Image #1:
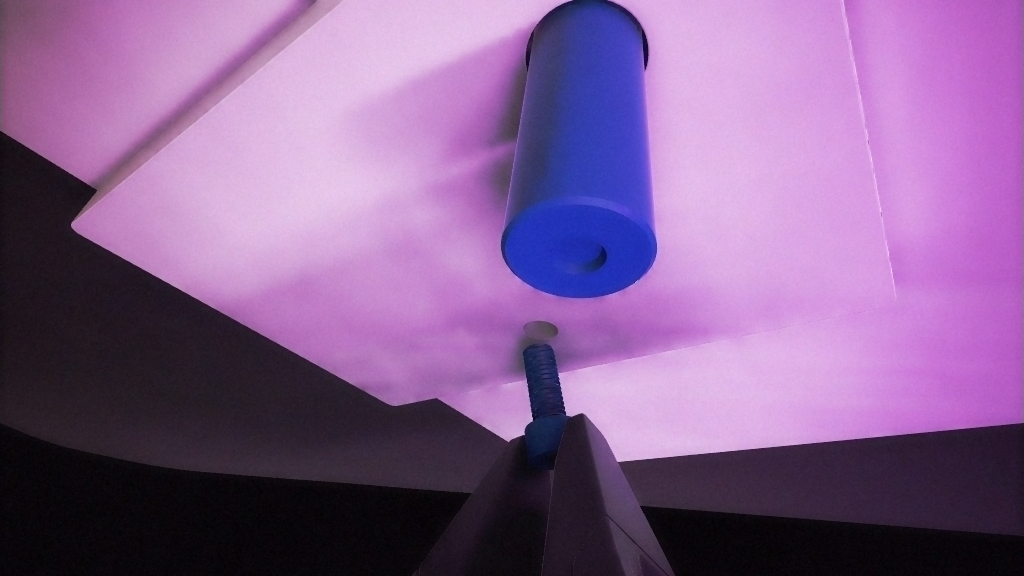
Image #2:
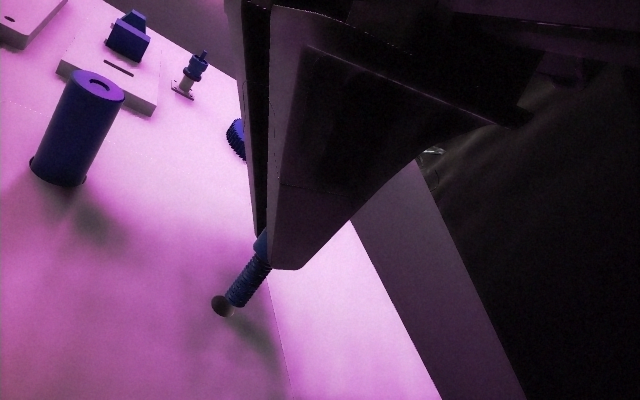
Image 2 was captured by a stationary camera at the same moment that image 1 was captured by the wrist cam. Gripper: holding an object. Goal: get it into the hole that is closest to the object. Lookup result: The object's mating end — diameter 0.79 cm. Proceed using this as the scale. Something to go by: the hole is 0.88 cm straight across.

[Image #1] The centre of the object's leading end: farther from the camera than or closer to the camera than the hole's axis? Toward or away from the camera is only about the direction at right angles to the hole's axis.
farther

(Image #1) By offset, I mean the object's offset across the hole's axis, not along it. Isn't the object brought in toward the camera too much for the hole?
No

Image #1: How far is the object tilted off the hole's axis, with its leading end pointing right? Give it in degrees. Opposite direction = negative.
-13

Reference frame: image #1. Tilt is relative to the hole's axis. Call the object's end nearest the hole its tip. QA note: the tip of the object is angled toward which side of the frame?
Left

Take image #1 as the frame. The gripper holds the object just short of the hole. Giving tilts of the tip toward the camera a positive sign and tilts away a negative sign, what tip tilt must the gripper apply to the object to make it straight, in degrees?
+3°
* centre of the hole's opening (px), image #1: (540, 330)
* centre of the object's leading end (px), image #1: (538, 351)
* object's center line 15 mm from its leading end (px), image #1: (547, 406)
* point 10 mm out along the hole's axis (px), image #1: (537, 365)
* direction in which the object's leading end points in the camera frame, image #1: [-0.12, -0.78, 0.62]
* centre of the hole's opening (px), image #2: (223, 306)
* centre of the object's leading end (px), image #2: (234, 300)
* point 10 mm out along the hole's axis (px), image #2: (238, 288)
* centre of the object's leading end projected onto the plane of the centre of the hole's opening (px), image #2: (226, 309)
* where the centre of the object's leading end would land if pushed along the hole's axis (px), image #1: (539, 334)

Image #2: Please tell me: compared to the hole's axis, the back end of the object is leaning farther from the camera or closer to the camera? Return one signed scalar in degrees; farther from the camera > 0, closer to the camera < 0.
13

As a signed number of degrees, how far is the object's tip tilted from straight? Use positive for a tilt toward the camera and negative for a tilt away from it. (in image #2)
+13°
